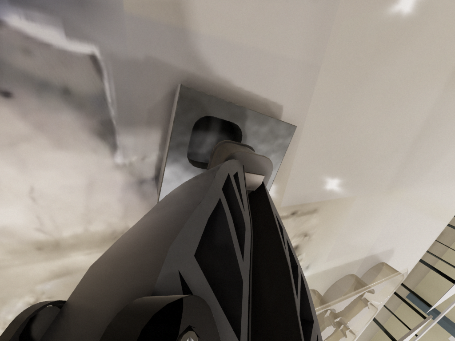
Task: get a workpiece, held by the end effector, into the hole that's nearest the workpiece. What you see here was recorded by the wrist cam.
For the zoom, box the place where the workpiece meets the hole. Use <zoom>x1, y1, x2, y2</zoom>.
<zoom>150, 100, 270, 220</zoom>
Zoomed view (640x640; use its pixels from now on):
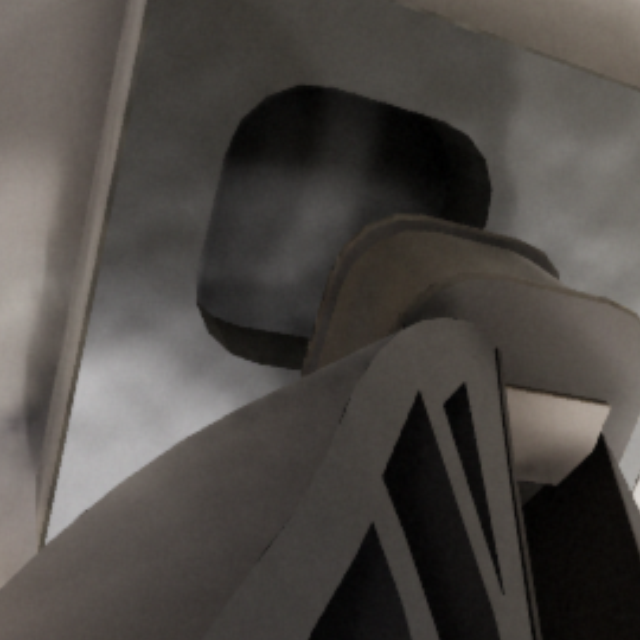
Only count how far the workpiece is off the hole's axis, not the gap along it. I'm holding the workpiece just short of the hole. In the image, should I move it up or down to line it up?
up
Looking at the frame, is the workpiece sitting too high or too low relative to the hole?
Too low
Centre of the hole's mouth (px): x=349, y=245
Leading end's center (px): x=431, y=345
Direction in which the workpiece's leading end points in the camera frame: [-0.32, -0.41, 0.86]
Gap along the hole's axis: 11.1 mm
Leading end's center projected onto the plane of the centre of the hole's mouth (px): x=396, y=310
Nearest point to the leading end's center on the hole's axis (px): x=382, y=274
